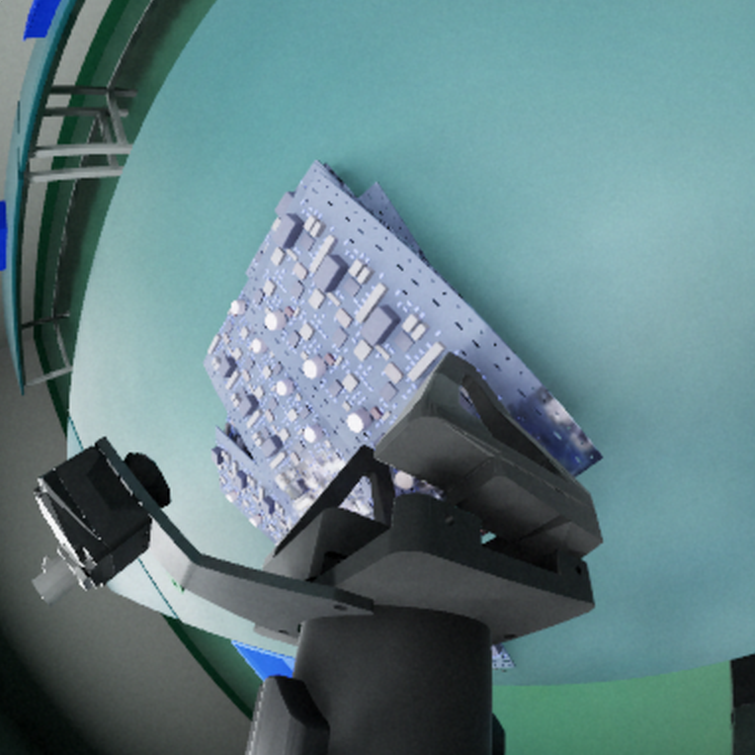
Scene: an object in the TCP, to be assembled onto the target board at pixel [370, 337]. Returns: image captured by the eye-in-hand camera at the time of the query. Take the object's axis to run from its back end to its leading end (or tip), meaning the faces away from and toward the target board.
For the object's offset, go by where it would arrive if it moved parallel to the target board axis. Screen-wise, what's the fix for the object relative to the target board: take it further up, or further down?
Take it further up on the screen.
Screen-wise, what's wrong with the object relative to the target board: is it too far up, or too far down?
It's too far down on the screen.
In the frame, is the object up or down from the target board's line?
It's down from the line in the frame.
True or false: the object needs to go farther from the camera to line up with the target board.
True
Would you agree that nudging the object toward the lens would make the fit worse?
Yes
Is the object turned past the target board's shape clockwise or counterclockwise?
counterclockwise
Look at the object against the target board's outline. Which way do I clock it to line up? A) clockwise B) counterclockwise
A
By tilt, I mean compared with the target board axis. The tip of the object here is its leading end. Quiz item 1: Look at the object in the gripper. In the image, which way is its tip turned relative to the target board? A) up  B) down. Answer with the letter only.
B
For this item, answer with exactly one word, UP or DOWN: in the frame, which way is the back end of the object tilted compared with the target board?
UP
